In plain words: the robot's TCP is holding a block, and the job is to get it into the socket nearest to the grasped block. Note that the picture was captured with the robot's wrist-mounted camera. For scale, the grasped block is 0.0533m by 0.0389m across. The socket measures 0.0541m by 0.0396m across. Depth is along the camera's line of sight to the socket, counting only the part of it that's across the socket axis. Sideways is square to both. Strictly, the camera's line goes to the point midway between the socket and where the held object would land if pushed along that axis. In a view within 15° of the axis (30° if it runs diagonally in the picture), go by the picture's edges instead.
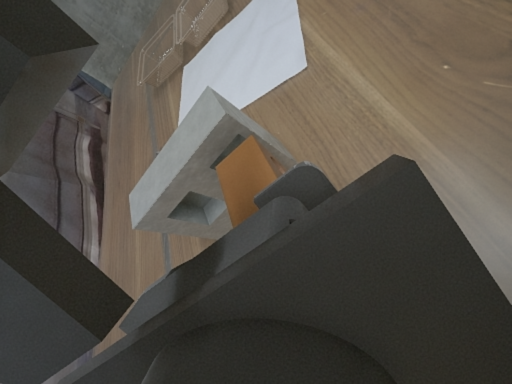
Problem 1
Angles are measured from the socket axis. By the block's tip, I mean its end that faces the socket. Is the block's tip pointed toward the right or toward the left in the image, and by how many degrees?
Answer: Toward the right, 3.8°

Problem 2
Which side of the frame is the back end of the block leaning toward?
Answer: Left

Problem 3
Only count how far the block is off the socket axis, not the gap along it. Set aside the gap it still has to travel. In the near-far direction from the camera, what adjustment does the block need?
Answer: Move it farther from the camera.

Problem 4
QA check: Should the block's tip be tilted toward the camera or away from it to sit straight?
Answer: The tip should be tilted 8.4° toward the camera.

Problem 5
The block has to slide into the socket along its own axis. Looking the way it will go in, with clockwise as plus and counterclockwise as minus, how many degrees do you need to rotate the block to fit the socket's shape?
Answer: -7.0°
